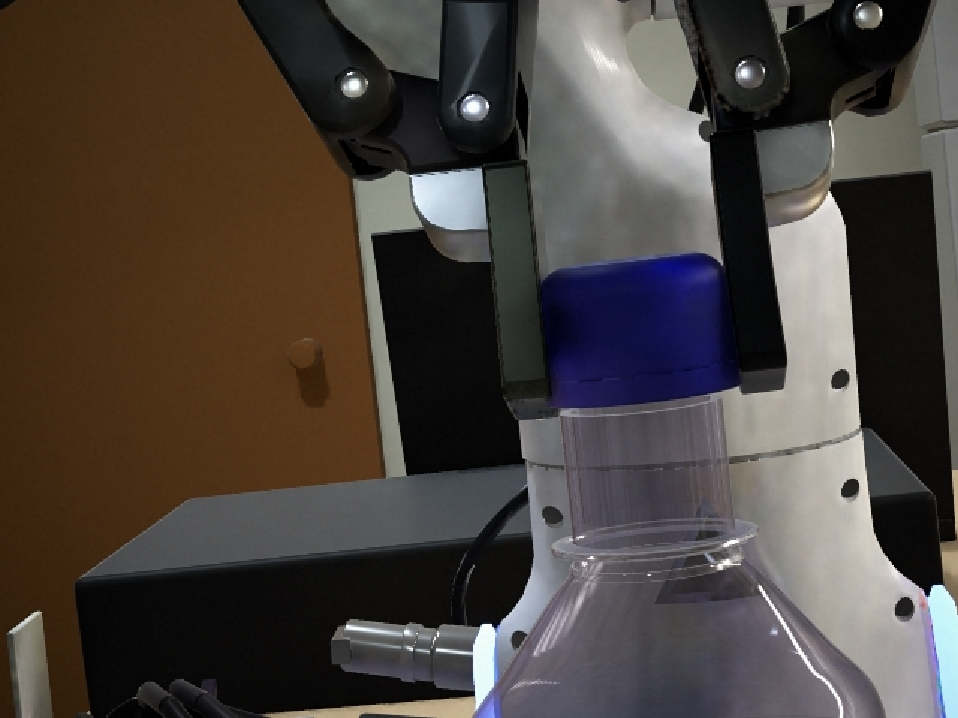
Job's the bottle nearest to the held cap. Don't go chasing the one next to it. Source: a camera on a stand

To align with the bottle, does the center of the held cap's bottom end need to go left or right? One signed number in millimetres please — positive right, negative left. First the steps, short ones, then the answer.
Bottom at [644, 394], bottle at [640, 405]
Gap along the axis ≈ 1.8 mm
Pushed straight on, it lands at [645, 405]
Its miss has a component of 4.8 px right
Scale that way ≈ 6.53 px/mm
Offset = 4.8 / 6.53 = 0.7 mm
So: -0.7
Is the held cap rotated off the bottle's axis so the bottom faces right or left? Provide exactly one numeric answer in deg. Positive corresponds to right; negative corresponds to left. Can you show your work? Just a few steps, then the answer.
Bottom at [644, 394]
20 mm back along its center line: [629, 264]
If it were straight, that would be at [630, 264]
The difference has a component of 1.3 px left
At about 6.58 px/mm, that's 1.3 / 6.58 = 0.2 mm
Its top leans asin(0.2 / 20) = 1° that way, so its bottom points right
So: 1
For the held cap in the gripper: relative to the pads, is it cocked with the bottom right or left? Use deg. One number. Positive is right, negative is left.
0
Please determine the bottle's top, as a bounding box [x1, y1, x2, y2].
[558, 394, 722, 416]
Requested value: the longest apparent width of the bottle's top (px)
165
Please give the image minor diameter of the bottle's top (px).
16
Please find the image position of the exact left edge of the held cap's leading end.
[544, 405]
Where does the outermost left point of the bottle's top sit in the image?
[558, 413]
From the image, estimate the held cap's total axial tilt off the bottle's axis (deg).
1
